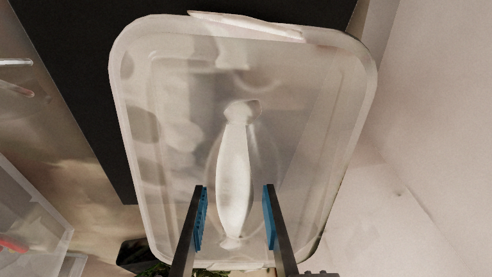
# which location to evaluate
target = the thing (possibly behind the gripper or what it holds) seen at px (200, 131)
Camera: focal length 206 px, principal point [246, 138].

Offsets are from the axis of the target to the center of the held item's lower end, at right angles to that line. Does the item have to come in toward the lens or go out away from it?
in

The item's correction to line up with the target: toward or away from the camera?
Toward

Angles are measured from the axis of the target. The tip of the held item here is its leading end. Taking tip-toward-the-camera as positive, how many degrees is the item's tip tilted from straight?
-15 degrees

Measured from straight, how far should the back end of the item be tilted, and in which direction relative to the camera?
15°, away from the camera

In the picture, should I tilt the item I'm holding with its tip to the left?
Yes

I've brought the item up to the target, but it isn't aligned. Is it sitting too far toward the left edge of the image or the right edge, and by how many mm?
The right edge, 37 mm

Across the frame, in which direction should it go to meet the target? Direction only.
left

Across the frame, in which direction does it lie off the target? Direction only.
right

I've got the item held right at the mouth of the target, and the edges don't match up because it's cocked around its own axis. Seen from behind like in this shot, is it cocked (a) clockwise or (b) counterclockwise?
b
